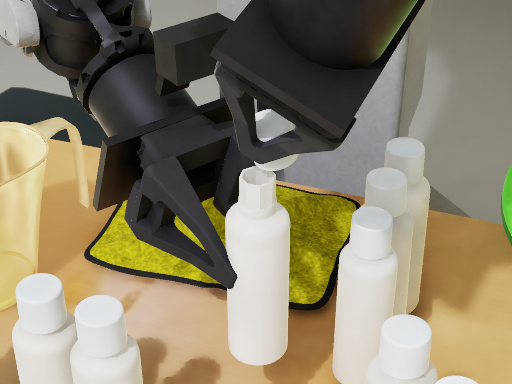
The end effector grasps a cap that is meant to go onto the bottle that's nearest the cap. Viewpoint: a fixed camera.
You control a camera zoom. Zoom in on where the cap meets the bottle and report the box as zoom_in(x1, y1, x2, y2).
zoom_in(200, 100, 320, 220)
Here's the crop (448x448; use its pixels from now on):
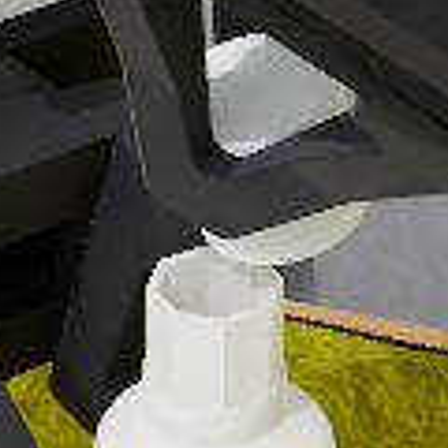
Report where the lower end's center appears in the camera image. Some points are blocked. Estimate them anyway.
[285, 205]
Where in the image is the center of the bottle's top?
[215, 283]
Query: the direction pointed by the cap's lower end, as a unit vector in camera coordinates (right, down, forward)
[0.23, 0.70, 0.68]
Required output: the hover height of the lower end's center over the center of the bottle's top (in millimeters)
9.2
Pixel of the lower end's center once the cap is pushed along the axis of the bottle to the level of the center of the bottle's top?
[285, 258]
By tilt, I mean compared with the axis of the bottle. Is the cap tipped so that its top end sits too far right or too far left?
left
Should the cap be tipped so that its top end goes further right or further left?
right
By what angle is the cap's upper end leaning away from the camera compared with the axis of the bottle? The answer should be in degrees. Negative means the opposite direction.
-9
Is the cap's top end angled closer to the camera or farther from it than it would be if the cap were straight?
It's angled closer to the camera.
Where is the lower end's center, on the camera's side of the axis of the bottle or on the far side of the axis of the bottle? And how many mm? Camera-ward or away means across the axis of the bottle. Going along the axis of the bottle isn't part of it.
6.6 mm to the far side
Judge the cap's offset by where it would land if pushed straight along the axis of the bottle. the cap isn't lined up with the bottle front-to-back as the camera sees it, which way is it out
back, away from the camera
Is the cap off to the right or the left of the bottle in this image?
The right
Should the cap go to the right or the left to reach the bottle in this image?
The left
